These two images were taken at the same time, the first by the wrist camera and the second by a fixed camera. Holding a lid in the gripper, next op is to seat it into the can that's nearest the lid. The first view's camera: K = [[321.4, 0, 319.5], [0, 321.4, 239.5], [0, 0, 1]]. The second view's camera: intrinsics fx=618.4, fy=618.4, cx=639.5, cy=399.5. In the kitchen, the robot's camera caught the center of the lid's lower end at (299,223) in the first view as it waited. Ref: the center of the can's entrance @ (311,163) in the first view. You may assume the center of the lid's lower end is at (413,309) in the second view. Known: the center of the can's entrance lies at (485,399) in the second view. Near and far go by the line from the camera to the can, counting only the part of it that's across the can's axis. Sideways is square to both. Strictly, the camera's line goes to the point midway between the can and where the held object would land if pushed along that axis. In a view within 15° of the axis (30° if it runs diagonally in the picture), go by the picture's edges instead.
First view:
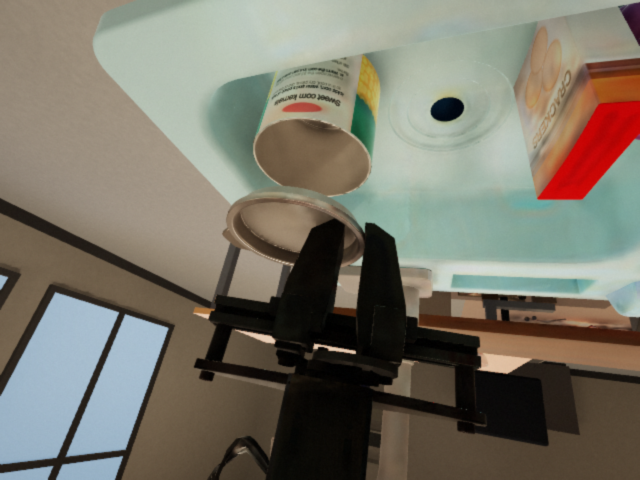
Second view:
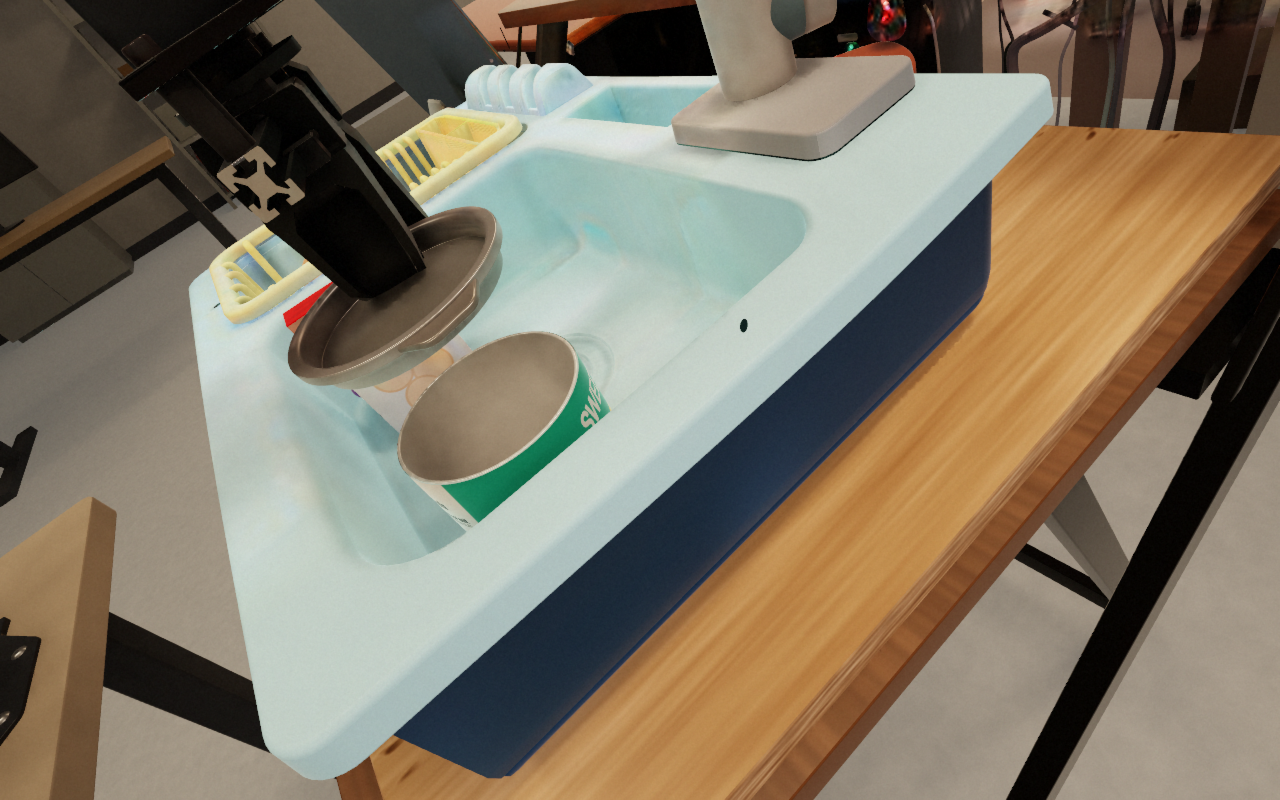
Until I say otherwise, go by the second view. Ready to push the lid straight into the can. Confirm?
Not yet. Tilt the lid's rear end 3 degrees right, pivoting on its leading end. Then guide it straight in.

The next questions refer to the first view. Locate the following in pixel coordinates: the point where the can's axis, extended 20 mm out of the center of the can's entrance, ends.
(304,196)

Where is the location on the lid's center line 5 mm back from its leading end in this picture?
(297,232)

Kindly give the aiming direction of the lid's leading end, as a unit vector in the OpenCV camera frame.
[0.17, -0.86, 0.47]

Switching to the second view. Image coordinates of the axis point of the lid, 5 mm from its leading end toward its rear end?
(400,295)

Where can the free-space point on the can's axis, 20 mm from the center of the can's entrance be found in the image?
(446,350)

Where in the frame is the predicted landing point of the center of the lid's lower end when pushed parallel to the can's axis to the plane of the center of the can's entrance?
(485,399)

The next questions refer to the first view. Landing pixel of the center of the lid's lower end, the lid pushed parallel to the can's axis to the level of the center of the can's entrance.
(312,163)

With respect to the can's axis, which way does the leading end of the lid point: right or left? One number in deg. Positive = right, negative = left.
1
